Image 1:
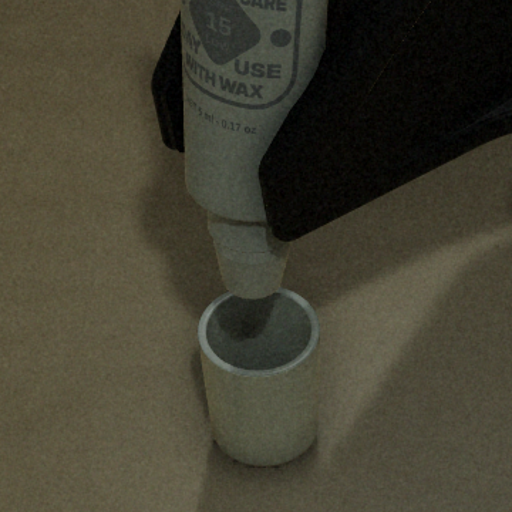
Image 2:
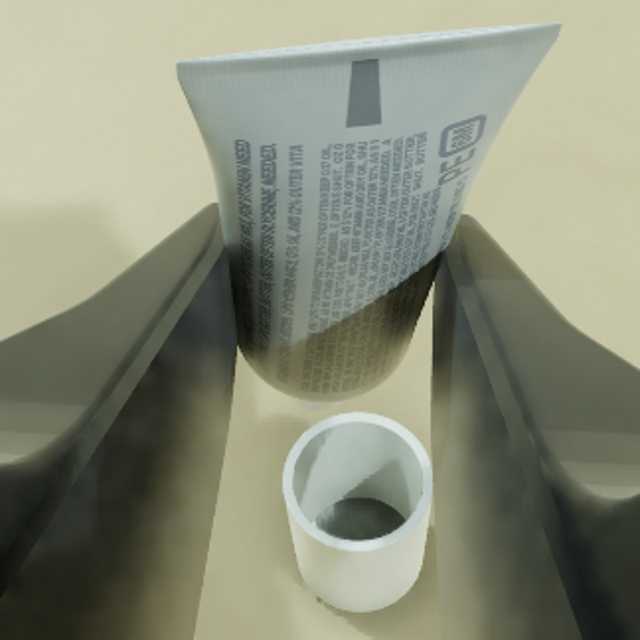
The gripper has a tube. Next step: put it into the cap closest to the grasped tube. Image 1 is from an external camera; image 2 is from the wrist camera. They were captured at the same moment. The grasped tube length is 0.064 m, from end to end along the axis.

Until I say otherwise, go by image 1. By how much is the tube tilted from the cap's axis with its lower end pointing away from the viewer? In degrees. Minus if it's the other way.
-8
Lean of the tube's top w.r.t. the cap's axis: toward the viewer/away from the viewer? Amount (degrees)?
8° away
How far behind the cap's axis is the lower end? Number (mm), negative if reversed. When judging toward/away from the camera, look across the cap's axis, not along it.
-5.5
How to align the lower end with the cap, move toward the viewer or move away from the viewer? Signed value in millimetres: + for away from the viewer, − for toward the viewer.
5.5
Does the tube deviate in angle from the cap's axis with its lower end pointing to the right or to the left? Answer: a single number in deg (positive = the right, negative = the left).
-4
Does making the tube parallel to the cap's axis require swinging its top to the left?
yes
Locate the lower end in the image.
[252, 284]
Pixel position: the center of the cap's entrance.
[258, 330]
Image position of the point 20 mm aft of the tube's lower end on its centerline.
[252, 150]
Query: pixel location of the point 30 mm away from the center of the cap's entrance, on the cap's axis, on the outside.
[245, 161]
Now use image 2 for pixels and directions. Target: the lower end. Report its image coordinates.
[314, 378]
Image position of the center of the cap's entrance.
[358, 480]
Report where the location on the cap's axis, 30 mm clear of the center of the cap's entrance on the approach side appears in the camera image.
[357, 334]
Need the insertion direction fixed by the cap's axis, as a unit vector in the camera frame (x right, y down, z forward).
[0.03, 0.56, 0.83]
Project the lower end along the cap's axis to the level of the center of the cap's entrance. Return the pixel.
[317, 446]
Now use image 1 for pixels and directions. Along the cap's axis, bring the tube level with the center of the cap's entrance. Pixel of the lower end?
[258, 363]
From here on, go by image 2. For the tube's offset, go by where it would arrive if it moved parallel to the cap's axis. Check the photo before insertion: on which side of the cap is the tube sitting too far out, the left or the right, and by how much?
The left, 4.0 mm
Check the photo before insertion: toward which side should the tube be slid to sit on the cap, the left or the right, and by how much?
The right, 4.0 mm
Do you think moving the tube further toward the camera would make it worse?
No
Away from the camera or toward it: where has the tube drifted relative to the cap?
Away from it
